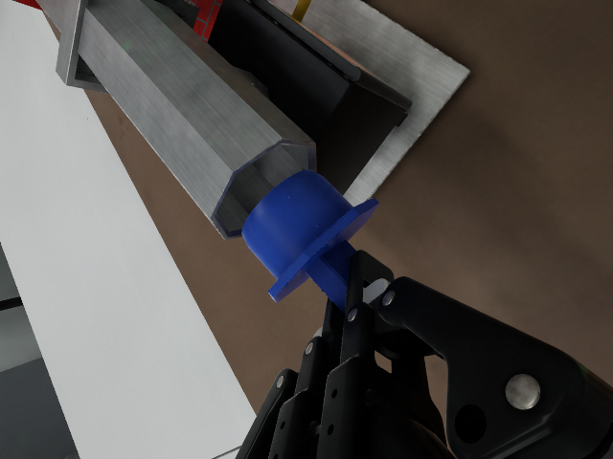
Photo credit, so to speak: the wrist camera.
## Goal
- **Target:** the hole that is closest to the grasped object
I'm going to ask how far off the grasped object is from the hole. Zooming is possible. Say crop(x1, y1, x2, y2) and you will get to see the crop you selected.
crop(150, 130, 370, 350)
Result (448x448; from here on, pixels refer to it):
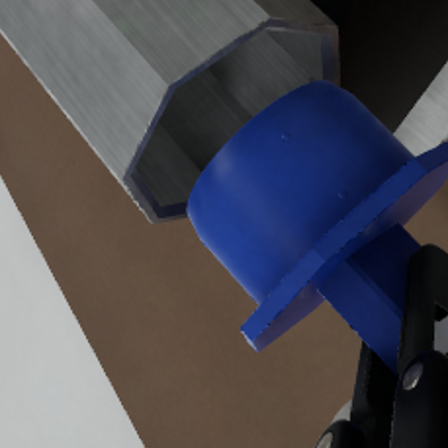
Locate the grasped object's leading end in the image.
(263, 152)
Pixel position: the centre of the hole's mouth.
(243, 129)
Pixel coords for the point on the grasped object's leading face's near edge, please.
(239, 127)
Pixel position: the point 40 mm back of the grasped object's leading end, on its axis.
(381, 277)
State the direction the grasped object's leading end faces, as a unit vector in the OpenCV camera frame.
[-0.68, -0.71, 0.19]
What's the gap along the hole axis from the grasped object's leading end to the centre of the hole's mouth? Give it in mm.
5 mm
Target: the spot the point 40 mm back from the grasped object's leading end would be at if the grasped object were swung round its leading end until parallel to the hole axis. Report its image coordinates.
(377, 276)
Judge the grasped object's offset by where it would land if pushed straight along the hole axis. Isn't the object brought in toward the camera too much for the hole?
No
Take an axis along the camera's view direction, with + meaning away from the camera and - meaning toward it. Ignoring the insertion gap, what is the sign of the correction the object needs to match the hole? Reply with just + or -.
-
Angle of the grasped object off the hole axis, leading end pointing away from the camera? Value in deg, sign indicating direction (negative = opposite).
-9
